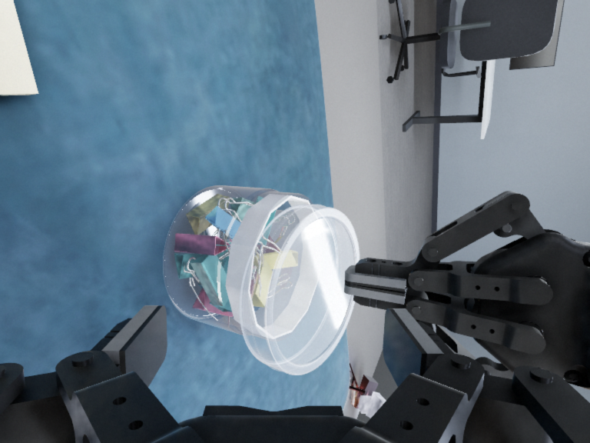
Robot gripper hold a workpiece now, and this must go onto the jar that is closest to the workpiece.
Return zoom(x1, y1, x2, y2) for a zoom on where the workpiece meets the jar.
zoom(40, 100, 370, 430)
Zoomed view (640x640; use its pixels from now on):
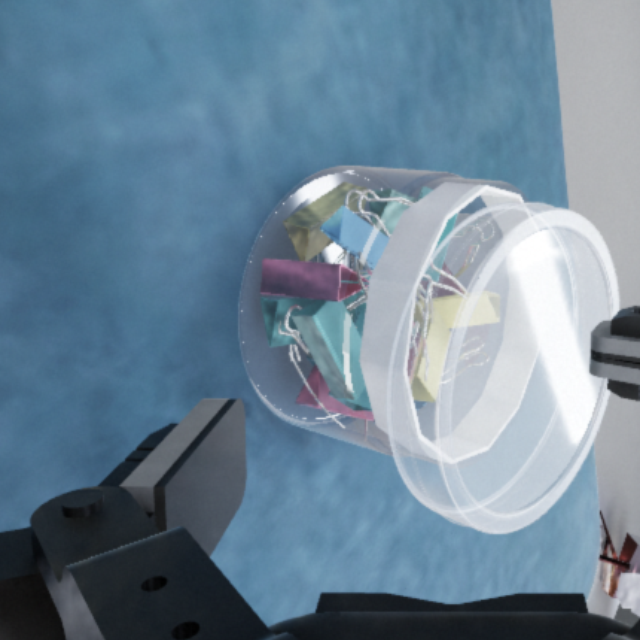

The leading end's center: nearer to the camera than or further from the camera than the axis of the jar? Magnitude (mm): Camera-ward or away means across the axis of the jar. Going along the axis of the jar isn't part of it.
nearer, 2.7 mm

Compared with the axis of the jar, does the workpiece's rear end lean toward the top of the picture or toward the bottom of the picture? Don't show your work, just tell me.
down

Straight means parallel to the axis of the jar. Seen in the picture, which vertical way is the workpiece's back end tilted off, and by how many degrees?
Down, 3°

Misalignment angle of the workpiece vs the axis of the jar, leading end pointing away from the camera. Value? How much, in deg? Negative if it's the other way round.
7
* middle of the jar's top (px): [487, 323]
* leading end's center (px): [497, 356]
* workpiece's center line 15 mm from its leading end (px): [535, 367]
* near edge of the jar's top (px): [410, 304]
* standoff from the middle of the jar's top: 7.4 mm
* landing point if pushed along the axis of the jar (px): [477, 352]
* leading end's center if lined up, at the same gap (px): [506, 326]
